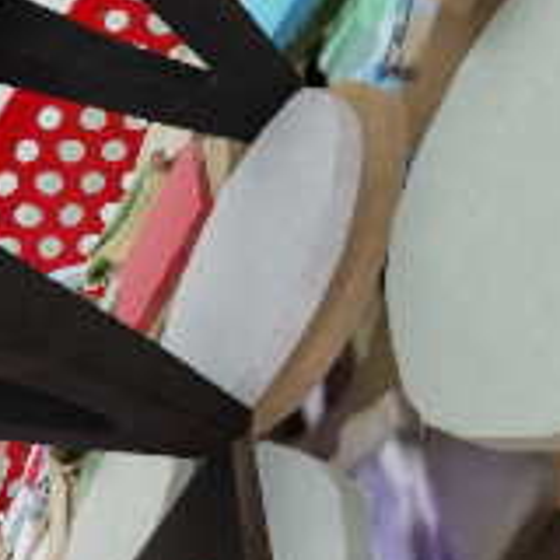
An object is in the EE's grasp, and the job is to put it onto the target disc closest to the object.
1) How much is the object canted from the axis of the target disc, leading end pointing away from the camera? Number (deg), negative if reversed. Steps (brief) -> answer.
If it were straight, the object would be seen about 72° from end-on
It's seen about 72° from end-on
Its back end leans 72 - 72 = 0°
Final answer: 0
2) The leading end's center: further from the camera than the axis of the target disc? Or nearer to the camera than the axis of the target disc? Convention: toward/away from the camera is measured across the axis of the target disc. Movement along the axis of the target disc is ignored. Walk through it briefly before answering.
Leading end at (262, 260), target disc at (276, 250)
Gap along the axis ≈ 2.2 mm
Pushed straight on, it lands at (275, 266)
Its miss has a component of 5.4 px nearer to the camera
Scale that way ≈ 2.17 px/mm
Offset = 5.4 / 2.17 = 2.5 mm
Final answer: Nearer
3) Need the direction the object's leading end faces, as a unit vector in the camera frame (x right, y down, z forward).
[0.90, 0.41, 0.15]
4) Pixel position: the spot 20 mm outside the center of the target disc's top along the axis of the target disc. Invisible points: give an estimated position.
(158, 195)
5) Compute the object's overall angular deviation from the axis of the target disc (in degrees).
0°
